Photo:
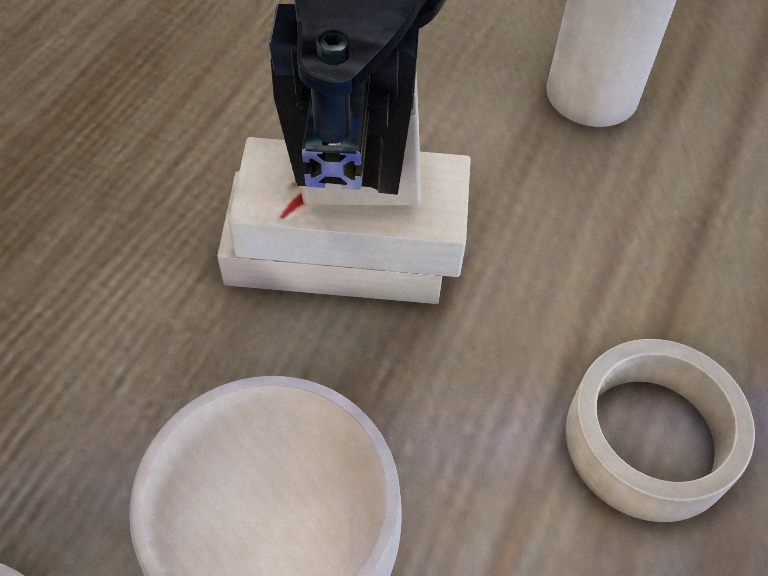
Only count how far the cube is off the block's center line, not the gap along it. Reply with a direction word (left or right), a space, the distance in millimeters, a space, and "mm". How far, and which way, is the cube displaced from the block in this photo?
right 2.7 mm

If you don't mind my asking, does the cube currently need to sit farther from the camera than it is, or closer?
closer

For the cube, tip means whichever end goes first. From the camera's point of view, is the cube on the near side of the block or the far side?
The far side.

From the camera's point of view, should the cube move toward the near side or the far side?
Toward the near side.

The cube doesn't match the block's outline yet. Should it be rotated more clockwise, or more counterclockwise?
It should be rotated more clockwise.

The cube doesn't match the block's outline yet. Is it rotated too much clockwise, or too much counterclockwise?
It's rotated too much counterclockwise.

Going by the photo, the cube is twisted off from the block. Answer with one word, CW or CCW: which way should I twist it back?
CW

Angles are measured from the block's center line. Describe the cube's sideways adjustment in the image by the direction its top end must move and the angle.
Right, 4.9°
